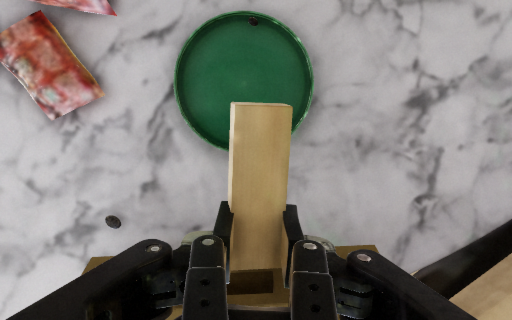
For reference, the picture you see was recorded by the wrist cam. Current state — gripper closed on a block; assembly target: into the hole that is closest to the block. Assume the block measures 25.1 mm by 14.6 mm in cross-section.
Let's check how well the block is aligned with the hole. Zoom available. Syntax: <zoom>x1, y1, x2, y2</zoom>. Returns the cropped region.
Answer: <zoom>100, 10, 410, 320</zoom>
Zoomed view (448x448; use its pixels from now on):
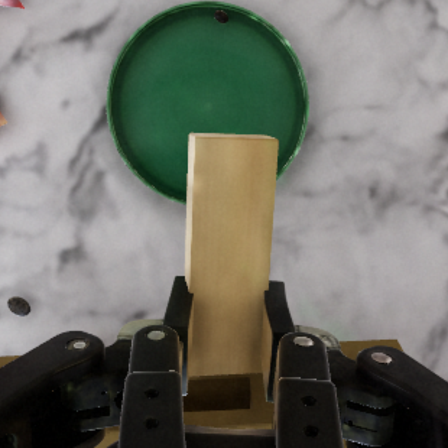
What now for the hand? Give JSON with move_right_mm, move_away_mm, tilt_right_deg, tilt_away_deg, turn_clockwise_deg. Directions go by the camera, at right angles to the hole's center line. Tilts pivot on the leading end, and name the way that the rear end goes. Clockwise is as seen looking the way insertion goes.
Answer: {"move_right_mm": -3.5, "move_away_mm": -2.4, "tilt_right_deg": -5, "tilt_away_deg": -9, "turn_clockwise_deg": 9}
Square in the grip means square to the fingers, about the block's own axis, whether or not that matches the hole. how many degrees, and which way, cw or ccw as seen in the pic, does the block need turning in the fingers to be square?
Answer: 10.6° cw
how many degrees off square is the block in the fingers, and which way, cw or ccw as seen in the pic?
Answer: 10.6° ccw
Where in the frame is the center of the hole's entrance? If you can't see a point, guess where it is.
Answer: (212, 394)
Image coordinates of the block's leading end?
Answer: (221, 364)
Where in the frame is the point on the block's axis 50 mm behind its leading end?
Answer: (228, 218)
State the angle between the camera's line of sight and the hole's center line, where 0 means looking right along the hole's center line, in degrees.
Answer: 50.0°
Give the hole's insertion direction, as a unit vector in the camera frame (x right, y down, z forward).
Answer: [0.03, 0.93, 0.38]
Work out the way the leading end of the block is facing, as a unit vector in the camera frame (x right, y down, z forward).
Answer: [-0.05, 0.97, 0.22]
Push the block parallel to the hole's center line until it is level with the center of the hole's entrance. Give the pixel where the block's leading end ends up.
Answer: (222, 388)
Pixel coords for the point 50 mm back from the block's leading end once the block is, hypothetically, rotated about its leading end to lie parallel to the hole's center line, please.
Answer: (215, 226)
